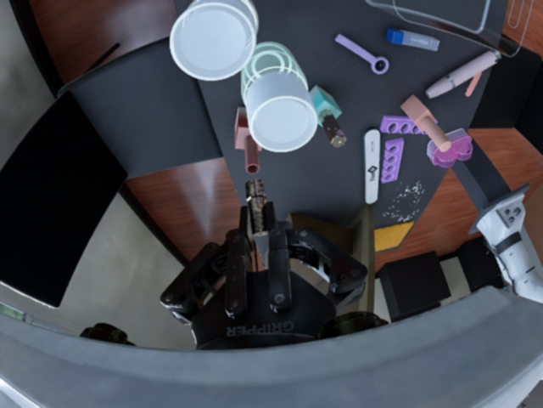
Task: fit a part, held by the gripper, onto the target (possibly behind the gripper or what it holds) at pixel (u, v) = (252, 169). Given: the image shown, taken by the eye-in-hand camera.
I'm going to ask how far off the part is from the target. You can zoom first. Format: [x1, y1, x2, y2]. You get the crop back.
[190, 140, 290, 240]
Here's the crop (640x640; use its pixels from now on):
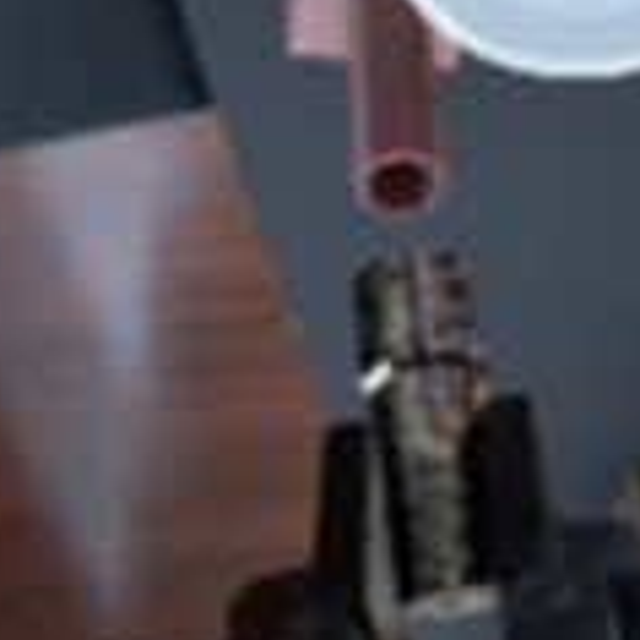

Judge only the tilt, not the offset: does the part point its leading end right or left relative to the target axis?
Left

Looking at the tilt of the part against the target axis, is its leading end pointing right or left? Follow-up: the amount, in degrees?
Left, 3°

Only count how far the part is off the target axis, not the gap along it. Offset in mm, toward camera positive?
-8.4 mm

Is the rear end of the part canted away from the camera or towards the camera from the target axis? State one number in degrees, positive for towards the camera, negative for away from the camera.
-16

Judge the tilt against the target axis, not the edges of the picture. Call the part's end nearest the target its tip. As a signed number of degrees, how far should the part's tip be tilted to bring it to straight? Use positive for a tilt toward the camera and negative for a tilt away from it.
-16°
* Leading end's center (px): [410, 276]
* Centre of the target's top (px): [400, 186]
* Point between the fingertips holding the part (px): [443, 464]
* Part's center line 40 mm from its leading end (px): [449, 547]
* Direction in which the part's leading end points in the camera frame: [-0.16, -0.92, 0.36]
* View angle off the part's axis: 64°
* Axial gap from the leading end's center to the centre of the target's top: 9.9 mm
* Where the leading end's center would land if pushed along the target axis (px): [406, 226]
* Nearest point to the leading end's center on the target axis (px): [404, 236]
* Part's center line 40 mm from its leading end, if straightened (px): [429, 513]
